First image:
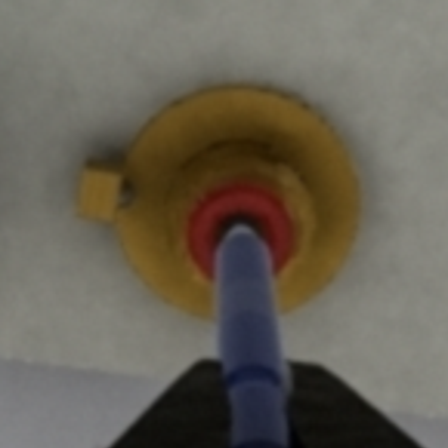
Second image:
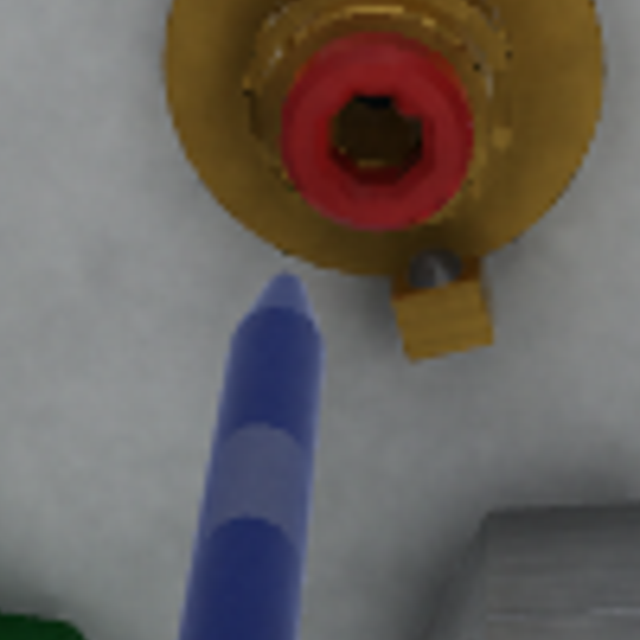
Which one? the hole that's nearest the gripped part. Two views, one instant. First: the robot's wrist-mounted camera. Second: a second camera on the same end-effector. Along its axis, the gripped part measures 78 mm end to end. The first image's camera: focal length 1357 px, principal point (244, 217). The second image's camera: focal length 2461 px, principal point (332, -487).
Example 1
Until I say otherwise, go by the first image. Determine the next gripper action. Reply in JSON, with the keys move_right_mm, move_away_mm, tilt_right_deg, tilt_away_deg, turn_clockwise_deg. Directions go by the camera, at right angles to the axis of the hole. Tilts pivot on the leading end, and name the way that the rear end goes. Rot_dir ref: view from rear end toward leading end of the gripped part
{"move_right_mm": -0.1, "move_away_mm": 7.3, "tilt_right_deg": 1, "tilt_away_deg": -1, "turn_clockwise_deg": 0}
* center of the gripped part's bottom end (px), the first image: (241, 235)
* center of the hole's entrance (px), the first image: (241, 239)
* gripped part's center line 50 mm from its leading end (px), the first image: (250, 368)
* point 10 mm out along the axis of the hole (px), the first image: (242, 256)
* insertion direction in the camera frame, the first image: [-0.03, -0.27, 0.96]
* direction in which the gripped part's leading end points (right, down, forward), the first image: [-0.02, -0.29, 0.96]
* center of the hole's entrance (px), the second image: (375, 143)
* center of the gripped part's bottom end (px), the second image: (285, 291)
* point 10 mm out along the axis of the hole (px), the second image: (369, 188)
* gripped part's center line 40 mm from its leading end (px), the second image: (248, 561)
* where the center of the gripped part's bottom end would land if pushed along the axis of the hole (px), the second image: (306, 178)
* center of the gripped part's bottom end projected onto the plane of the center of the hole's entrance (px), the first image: (237, 197)
